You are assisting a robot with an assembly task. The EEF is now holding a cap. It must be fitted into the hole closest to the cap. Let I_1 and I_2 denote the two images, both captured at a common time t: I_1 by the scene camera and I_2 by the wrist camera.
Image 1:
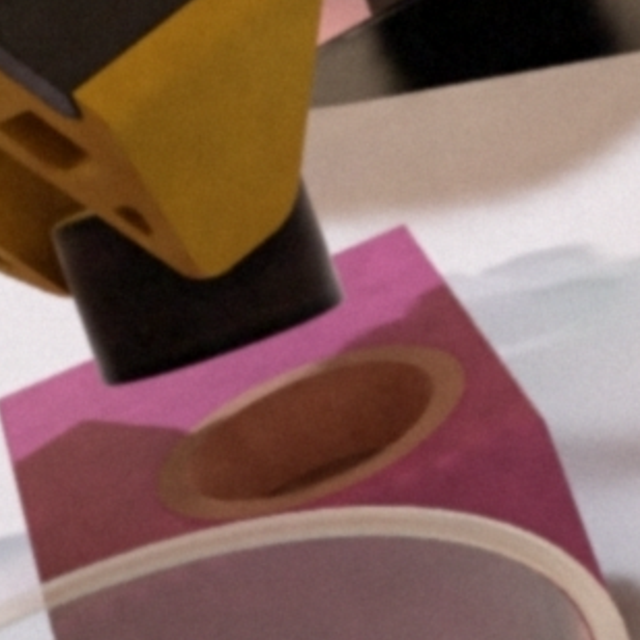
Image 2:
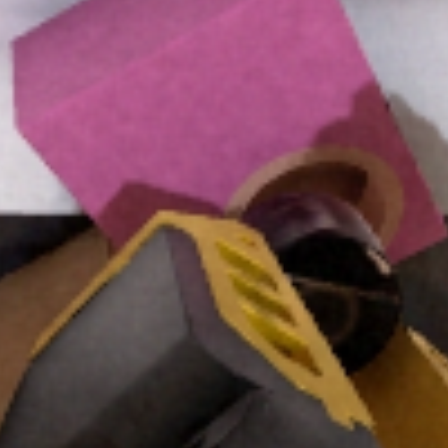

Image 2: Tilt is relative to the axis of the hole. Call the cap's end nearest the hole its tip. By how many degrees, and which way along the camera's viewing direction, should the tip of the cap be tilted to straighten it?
16° toward the camera

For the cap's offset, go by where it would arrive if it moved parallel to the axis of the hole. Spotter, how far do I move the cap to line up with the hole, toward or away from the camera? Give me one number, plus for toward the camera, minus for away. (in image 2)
-3.9 mm

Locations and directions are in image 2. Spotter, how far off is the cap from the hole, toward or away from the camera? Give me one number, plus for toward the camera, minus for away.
+3.9 mm

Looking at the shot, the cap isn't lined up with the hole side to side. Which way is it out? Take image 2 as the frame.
Left
